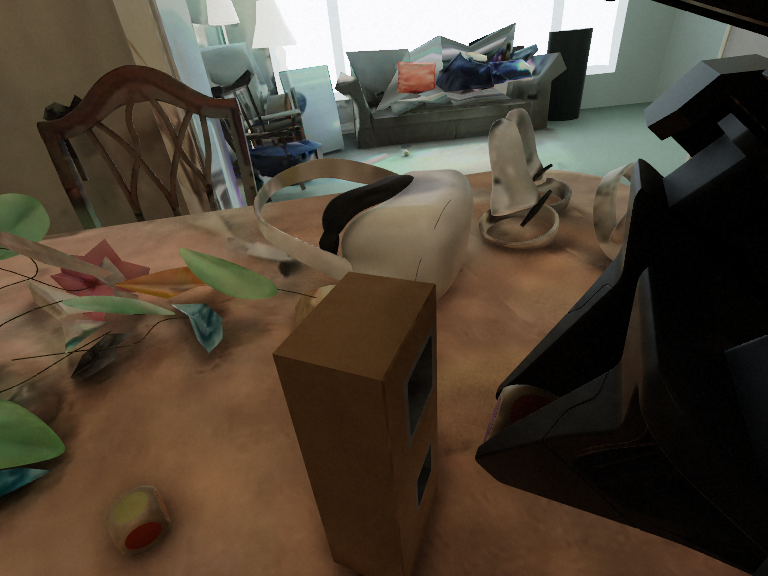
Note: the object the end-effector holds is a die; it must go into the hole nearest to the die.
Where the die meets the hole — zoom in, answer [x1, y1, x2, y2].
[300, 316, 560, 576]
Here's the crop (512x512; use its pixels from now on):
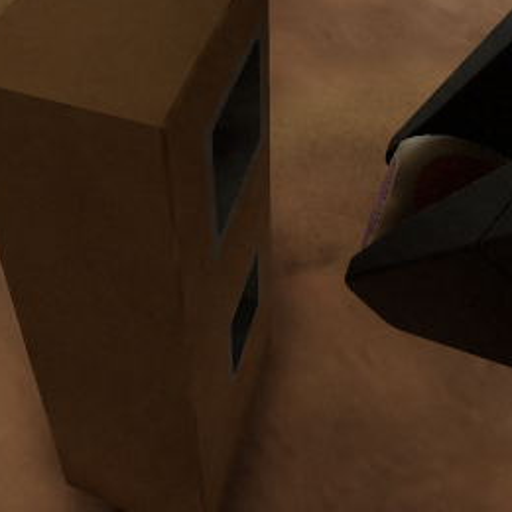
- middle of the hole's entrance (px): (239, 135)
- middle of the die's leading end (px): (378, 202)
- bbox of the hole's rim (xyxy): [211, 33, 260, 241]
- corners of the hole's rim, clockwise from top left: (259, 33), (260, 136), (218, 241), (211, 132)
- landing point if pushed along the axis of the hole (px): (215, 161)
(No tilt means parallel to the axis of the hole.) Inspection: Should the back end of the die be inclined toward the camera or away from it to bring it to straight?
The back end should be inclined 7° toward the camera.
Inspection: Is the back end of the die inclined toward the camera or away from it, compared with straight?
The back end is inclined 7° away from the camera.
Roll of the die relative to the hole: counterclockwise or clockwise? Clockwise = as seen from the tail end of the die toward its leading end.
counterclockwise
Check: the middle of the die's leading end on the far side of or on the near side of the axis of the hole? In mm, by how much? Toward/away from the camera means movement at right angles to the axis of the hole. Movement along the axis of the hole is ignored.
near side, 12.5 mm
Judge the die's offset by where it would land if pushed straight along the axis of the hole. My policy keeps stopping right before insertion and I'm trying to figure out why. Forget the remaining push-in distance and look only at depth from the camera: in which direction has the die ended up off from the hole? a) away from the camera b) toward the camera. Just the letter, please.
b
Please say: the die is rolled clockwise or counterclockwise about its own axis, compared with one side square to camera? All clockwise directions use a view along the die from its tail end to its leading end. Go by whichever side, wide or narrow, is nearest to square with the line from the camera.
clockwise
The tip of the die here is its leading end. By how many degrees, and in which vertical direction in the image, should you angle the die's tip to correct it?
10° down
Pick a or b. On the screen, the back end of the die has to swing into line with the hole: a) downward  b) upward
b
